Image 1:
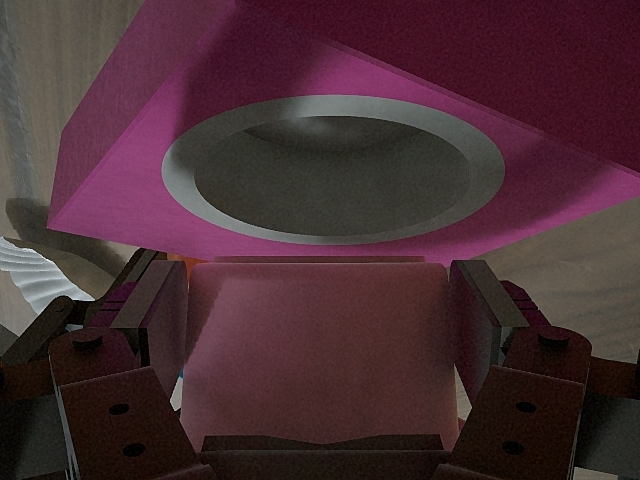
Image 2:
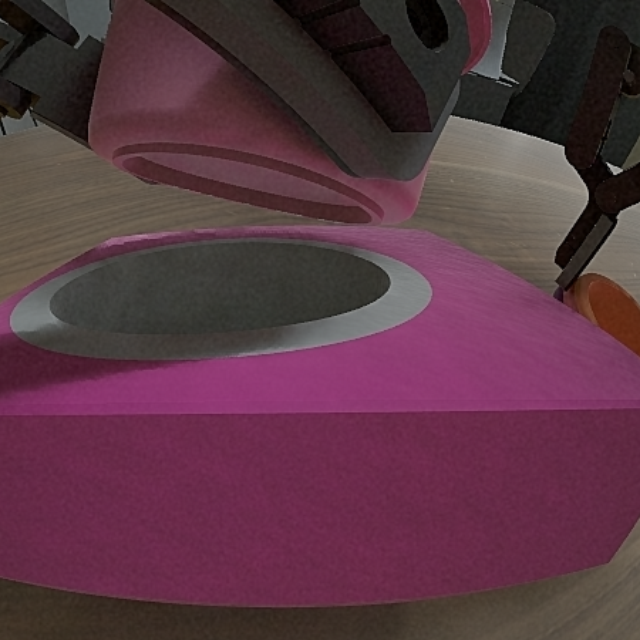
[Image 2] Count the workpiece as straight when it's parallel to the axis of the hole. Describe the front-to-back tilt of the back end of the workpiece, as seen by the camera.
Leaning away from the camera
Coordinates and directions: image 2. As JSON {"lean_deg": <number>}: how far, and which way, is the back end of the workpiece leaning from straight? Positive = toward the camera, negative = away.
{"lean_deg": -10}
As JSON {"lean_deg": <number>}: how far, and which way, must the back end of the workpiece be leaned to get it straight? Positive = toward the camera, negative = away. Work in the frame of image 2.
{"lean_deg": 10}
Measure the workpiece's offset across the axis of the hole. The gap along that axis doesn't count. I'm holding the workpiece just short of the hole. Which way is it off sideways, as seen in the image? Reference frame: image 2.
Right.
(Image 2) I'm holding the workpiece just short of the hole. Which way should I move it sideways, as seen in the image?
Left.
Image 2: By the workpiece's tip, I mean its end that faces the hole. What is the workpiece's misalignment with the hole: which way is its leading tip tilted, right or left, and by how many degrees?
Left, 16 degrees
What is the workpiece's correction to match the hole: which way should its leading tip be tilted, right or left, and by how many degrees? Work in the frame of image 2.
Right, 16 degrees
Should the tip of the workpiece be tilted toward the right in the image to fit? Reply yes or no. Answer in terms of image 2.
yes
